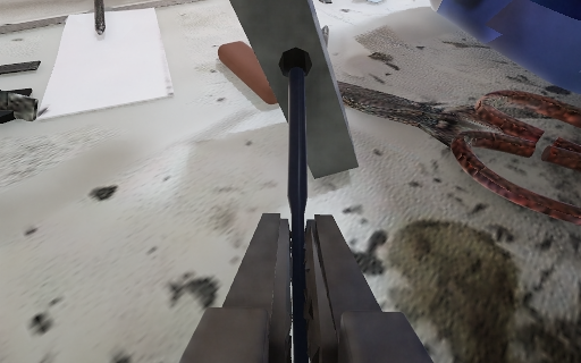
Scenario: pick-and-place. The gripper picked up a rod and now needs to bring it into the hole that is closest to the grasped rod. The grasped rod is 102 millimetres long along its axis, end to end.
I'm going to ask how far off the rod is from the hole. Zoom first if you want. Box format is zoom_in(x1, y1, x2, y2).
zoom_in(230, 10, 360, 140)
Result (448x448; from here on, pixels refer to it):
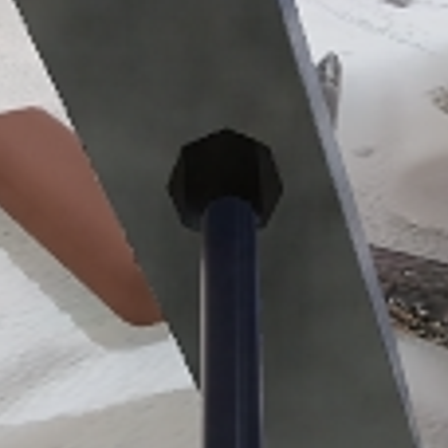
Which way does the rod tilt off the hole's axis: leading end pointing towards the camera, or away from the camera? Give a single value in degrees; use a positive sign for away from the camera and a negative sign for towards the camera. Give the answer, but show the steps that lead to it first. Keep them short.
If it were straight, the rod would be seen about 26° from end-on
It's seen about 39° from end-on
Its tail end leans 39 - 26 = 13° away from the camera, so its leading end points towards the camera
Answer: -13
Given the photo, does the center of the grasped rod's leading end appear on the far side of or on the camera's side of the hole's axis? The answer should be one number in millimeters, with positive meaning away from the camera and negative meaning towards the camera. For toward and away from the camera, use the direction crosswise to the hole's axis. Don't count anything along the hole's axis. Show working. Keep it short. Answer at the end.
Leading end at x=229, y=218, hole at x=225, y=187
Gap along the axis ≈ 5.5 mm
Pushed straight in, it lands at x=228, y=192
Its miss has a component of 5.1 px away from the camera
Scale that way ≈ 9.93 px/mm
Offset = 5.1 / 9.93 = 0.5 mm
Answer: 0.5
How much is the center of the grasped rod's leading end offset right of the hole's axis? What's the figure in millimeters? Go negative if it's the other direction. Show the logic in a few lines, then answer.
Leading end at x=229, y=218, hole at x=225, y=187
Gap along the axis ≈ 5.5 mm
Pushed straight in, it lands at x=228, y=192
Its miss has a component of 2.9 px right
Scale that way ≈ 10.14 px/mm
Offset = 2.9 / 10.14 = 0.3 mm
Answer: 0.3
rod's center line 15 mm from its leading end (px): x=231, y=332
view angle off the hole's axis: 24°
